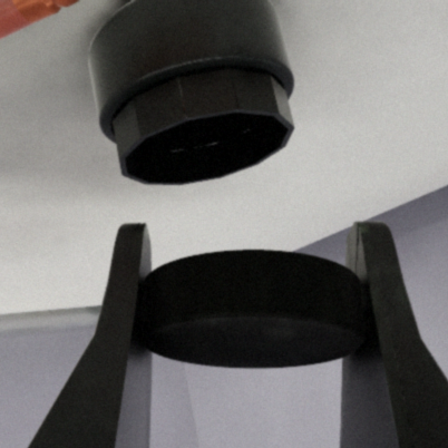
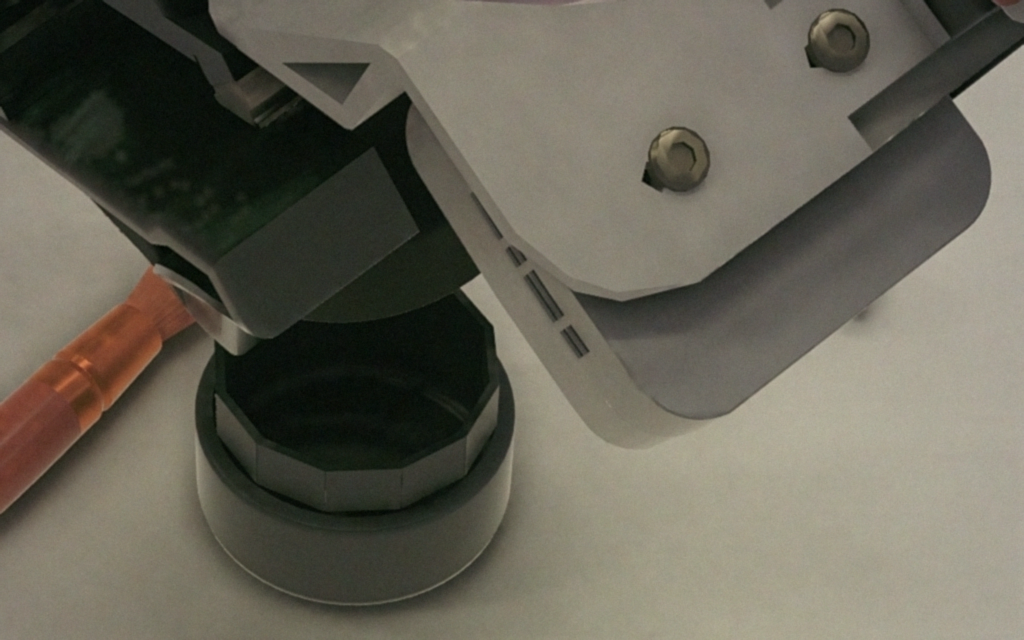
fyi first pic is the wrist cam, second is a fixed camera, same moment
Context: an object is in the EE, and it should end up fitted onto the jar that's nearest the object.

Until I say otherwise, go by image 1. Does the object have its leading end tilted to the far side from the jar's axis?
Yes

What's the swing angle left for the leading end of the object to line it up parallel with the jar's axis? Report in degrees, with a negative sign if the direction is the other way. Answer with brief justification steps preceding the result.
Leading end at (248, 288)
10 mm back along its center line: (249, 332)
If it were straight, that would be at (258, 333)
The difference has a component of 8.9 px left
At about 4.64 px/mm, that's 8.9 / 4.64 = 1.9 mm
Its rear end leans asin(1.9 / 10) = 11° that way, so its leading end points right
Final answer: 11

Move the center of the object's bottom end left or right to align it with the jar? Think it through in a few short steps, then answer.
Leading end at (248, 288), jar at (205, 152)
Gap along the axis ≈ 33.5 mm
Pushed straight on, it lands at (218, 149)
Its miss has a component of 13.4 px right
Scale that way ≈ 4.32 px/mm
Offset = 13.4 / 4.32 = 3.1 mm
Final answer: Left
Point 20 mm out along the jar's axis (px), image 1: (222, 233)
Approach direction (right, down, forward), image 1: [-0.18, -0.96, 0.20]
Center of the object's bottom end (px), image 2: (376, 190)
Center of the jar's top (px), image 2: (355, 359)
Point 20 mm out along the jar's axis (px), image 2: (357, 266)
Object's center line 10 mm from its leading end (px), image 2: (357, 141)
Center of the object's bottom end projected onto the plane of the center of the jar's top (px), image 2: (372, 348)
